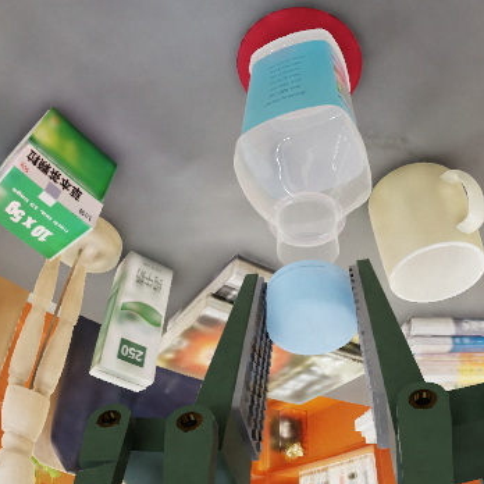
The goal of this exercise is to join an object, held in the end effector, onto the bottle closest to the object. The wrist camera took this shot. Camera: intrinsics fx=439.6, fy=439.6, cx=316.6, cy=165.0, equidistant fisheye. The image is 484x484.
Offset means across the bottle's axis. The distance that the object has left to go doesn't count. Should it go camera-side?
No.
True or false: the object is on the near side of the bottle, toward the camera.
True
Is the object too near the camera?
Yes
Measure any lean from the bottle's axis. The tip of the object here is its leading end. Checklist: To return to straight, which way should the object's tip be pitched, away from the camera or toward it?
The tip should be pitched 9° toward the camera.
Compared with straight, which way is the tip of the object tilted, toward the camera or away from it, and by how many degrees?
Away from the camera, 9°
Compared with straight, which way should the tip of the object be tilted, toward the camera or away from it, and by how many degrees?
Toward the camera, 9°
